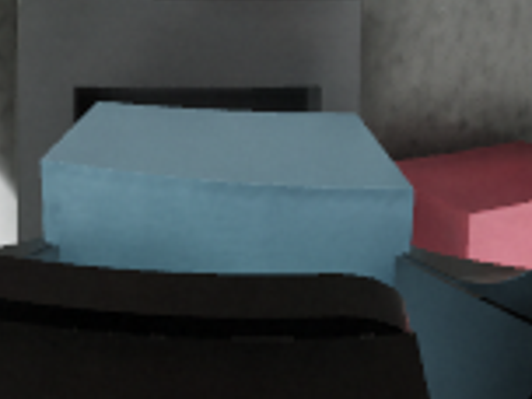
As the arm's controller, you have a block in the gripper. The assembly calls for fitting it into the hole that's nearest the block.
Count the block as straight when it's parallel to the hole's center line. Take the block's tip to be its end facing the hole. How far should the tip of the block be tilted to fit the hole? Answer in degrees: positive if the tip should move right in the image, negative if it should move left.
-16°

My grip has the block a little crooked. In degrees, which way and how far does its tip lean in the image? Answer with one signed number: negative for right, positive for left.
-16°
